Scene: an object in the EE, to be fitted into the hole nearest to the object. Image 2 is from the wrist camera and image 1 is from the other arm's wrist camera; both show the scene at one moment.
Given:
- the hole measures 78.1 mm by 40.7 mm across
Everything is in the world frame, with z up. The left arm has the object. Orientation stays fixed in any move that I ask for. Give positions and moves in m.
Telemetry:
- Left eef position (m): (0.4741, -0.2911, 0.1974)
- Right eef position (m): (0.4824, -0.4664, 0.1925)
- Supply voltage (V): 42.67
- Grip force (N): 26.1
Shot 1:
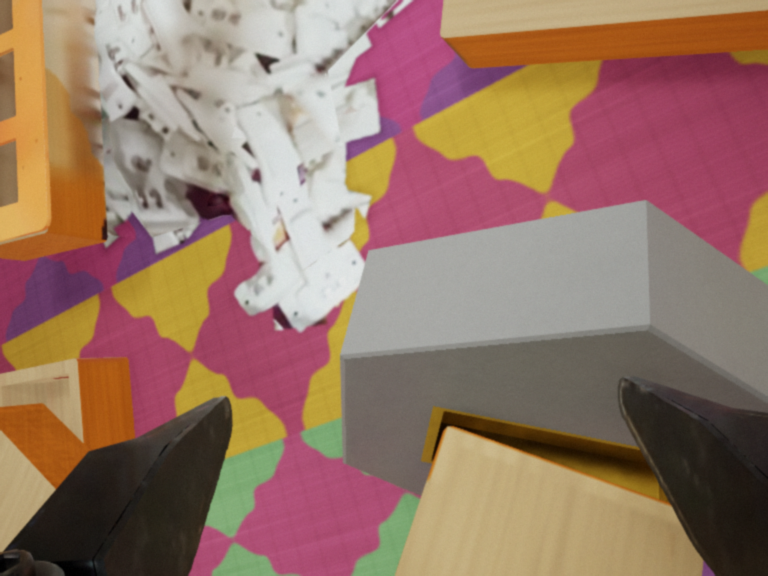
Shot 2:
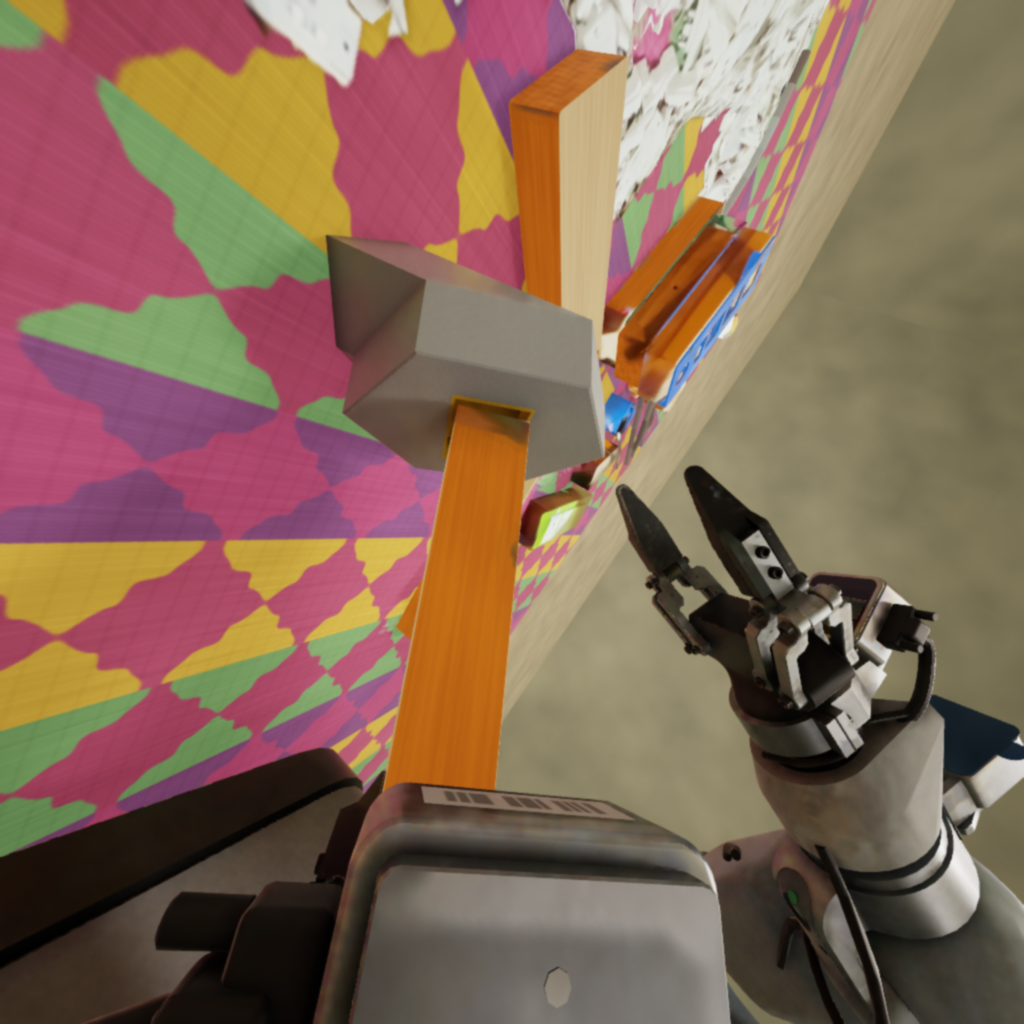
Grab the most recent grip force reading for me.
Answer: 26.1 N
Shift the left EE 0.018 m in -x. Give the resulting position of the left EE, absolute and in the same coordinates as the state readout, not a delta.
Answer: (0.4561, -0.2911, 0.1974)
